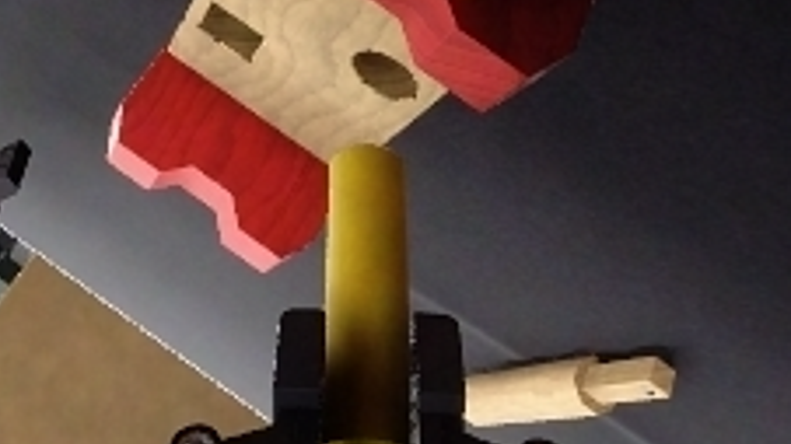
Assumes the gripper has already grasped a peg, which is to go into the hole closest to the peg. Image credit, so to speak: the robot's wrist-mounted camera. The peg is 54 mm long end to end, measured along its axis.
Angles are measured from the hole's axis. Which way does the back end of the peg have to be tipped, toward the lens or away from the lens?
Away from the lens

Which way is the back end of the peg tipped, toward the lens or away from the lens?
Toward the lens

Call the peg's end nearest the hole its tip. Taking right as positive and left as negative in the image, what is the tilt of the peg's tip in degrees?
-24°

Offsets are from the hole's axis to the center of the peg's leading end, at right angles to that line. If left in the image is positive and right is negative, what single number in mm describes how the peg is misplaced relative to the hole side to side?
-5 mm

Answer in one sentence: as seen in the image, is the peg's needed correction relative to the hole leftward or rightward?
Its needed correction is leftward.

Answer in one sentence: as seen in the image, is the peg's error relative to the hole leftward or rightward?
Its error is rightward.
